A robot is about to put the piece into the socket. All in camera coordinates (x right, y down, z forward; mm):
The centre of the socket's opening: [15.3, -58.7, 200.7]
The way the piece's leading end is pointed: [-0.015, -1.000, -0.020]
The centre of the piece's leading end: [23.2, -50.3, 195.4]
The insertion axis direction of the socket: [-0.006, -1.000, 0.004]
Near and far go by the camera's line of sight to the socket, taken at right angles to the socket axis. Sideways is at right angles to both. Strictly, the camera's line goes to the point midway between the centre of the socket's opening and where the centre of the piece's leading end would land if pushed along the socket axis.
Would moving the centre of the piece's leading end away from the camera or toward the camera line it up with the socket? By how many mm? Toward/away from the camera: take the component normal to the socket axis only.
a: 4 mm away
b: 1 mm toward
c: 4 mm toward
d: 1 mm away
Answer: a
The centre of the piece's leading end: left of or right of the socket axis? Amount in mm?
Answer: right, 8 mm
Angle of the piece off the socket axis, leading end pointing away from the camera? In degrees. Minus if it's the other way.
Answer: -1
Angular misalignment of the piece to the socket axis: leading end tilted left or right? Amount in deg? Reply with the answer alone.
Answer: 0°
